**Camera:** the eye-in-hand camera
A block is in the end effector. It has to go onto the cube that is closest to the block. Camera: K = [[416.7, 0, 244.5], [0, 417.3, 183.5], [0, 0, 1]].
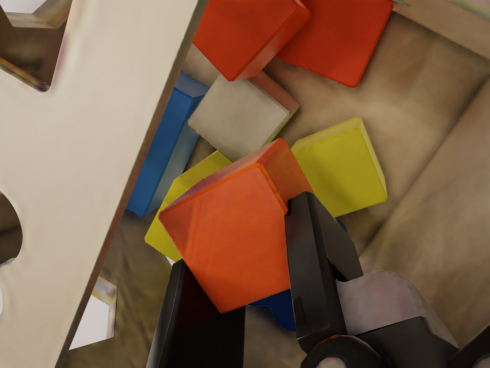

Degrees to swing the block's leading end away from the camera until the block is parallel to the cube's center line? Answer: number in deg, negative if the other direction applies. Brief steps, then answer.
Leading end at (264, 202)
20 mm back along its center line: (246, 230)
If it were straight, that would be at (245, 230)
The difference has a component of 0.5 px towards the camera
At about 3.72 px/mm, that's 0.5 / 3.72 = 0.1 mm
Its rear end leans asin(0.1 / 20) = 0° that way
Final answer: 0
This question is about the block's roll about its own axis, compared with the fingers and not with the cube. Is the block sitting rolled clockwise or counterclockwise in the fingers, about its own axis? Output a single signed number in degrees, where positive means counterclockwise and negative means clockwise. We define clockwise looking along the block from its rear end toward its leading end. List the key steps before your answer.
Across its leading end, its midline runs from (239, 158) to (288, 245)
Square in the fingers, that would run from (237, 160) to (291, 243)
So it's rolled about 4° clockwise
Final answer: -4
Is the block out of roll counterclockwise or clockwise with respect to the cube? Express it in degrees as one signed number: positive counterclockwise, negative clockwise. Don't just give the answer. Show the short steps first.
Across its leading end, its midline runs from (239, 158) to (288, 245)
Matched to the cube, that would run from (243, 156) to (284, 246)
So it's rolled about 6° counterclockwise
Final answer: +6
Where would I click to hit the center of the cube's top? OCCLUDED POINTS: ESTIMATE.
(335, 178)
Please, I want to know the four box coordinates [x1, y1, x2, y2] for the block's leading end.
[199, 135, 333, 262]
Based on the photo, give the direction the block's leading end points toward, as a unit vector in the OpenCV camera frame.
[0.26, -0.29, 0.92]
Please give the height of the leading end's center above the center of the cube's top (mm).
39.6
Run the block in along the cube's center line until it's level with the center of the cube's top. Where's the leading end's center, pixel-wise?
(288, 166)
